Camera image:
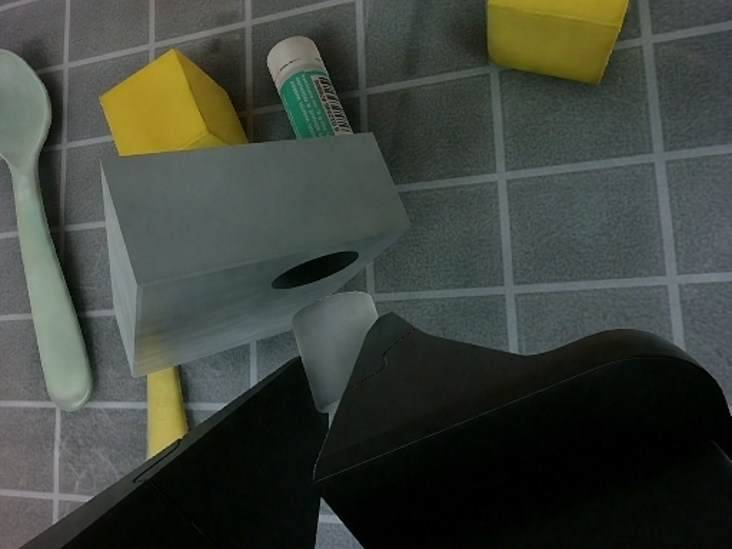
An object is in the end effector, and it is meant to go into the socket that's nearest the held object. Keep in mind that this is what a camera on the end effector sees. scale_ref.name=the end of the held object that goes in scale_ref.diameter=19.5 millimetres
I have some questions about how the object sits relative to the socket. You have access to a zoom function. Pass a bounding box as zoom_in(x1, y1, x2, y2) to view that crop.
zoom_in(220, 210, 400, 390)
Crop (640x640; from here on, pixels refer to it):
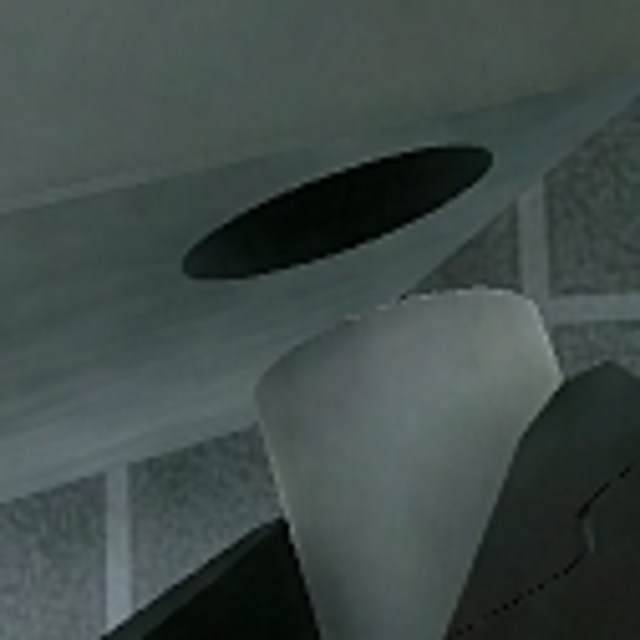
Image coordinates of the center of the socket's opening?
[339, 216]
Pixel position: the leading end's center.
[395, 355]
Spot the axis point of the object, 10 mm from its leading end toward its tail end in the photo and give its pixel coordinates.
[440, 499]
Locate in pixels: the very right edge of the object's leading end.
[539, 309]
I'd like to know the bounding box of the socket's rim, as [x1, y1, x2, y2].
[181, 145, 493, 281]
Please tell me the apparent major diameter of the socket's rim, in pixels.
331 px
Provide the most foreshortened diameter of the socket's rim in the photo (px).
77 px
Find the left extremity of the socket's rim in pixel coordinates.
[181, 273]
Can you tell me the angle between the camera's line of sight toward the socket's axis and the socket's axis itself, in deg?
77°
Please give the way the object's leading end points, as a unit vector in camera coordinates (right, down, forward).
[-0.31, -0.88, 0.37]
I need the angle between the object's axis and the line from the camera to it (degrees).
71°
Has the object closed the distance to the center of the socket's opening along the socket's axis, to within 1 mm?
no
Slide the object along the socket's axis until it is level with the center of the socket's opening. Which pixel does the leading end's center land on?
[349, 229]
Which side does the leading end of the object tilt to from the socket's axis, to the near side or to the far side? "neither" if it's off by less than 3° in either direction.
far side
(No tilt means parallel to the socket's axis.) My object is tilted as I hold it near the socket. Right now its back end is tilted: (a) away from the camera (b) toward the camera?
b
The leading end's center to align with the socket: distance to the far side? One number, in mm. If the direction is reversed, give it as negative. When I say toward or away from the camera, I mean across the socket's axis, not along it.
-5
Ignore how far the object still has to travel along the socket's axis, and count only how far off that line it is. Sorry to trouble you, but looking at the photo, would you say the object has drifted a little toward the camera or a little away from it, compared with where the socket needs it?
away
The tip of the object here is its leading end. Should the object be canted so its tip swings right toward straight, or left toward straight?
Left
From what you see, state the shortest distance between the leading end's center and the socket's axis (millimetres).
5 mm
